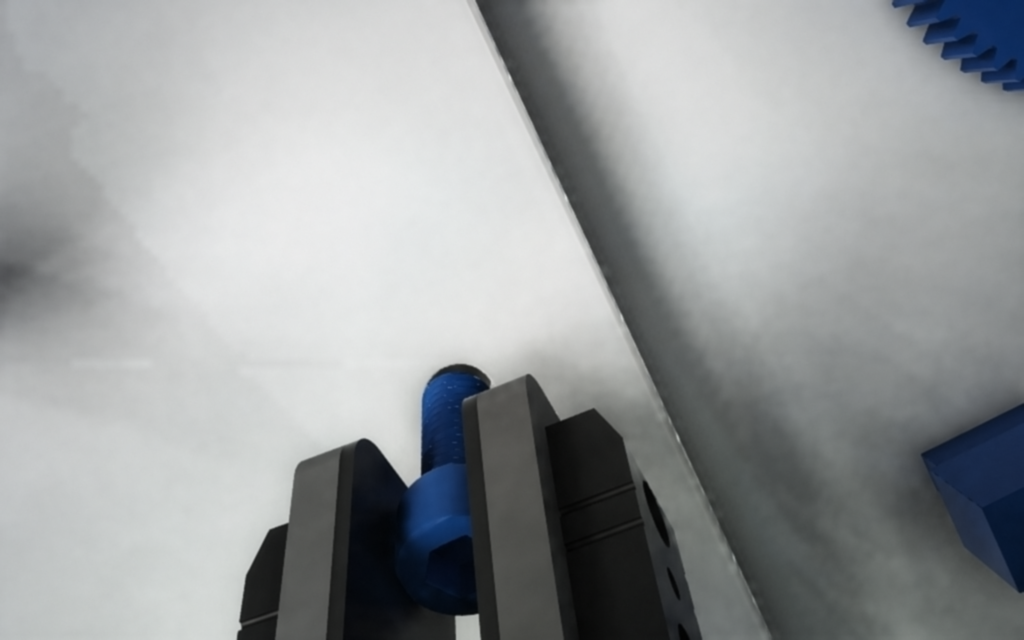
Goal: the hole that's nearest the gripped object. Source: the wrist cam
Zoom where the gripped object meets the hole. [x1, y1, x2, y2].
[240, 180, 590, 530]
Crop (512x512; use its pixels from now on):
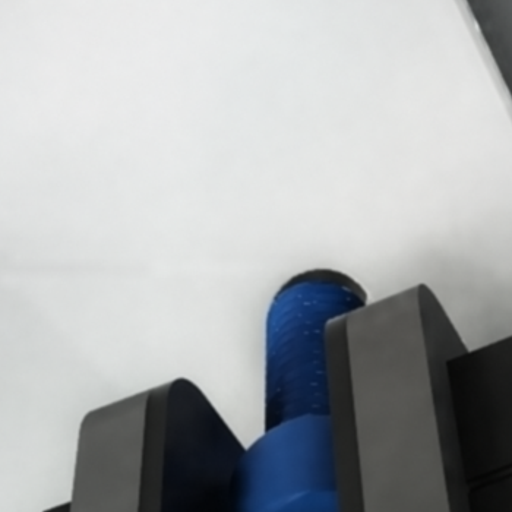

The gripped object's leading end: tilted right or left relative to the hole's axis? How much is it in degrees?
Left, 0.5°

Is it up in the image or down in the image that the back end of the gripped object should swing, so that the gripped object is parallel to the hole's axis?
Up

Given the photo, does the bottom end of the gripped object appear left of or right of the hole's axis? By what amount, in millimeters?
Left, 0.4 mm

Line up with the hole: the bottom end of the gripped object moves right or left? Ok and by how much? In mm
Right, 0.4 mm

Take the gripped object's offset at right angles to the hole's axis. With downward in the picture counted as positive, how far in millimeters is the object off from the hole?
-3.1 mm

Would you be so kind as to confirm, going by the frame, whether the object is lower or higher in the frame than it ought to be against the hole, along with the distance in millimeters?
Higher, 3.1 mm
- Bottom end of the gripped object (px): (318, 321)
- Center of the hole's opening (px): (322, 321)
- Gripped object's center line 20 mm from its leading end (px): (323, 485)
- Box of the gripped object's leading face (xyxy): [265, 277, 370, 363]
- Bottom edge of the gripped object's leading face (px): (318, 364)
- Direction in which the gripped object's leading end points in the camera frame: [-0.06, -0.51, 0.86]

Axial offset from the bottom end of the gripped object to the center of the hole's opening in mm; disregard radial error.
Unclear when looking along the axis: about 8 to 24 mm. A look from the side would settle it.
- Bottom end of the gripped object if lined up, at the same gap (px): (323, 359)
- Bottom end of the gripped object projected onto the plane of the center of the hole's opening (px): (316, 286)
